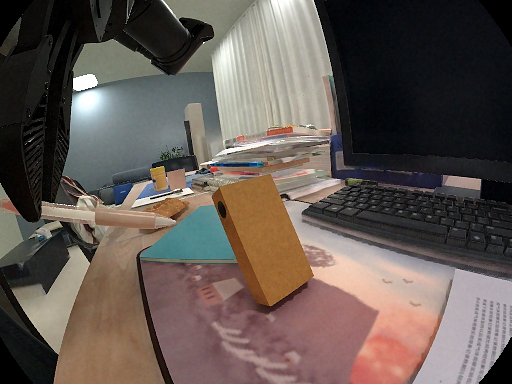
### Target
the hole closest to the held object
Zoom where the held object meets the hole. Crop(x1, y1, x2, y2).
crop(120, 130, 290, 300)
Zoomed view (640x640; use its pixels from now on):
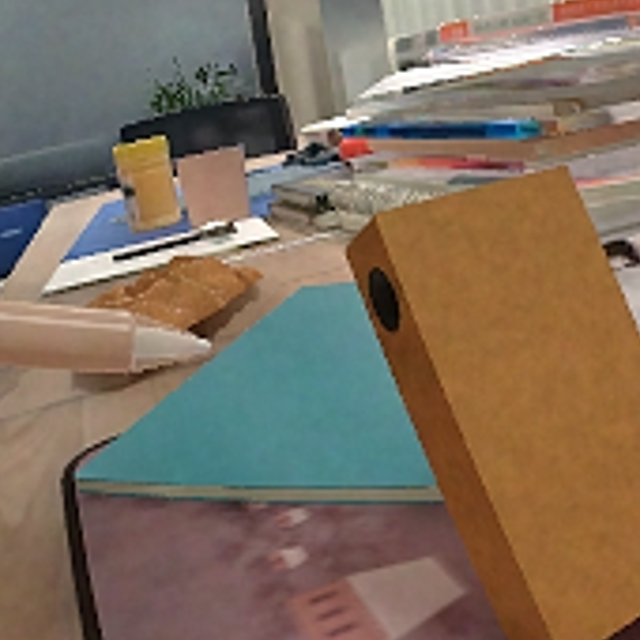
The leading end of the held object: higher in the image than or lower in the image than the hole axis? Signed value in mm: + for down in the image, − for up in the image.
-1.6
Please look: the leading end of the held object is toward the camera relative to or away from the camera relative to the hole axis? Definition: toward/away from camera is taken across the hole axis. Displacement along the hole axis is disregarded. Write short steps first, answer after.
Leading end at (210, 346), hole at (383, 300)
Gap along the axis ≈ 35.2 mm
Pushed straight in, it lands at (391, 289)
Its miss has a component of 10.8 px toward the camera
Scale that way ≈ 2.09 px/mm
Offset = 10.8 / 2.09 = 5.2 mm
Answer: toward
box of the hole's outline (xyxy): [369, 272, 398, 329]
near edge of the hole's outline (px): (395, 297)
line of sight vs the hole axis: 67 degrees
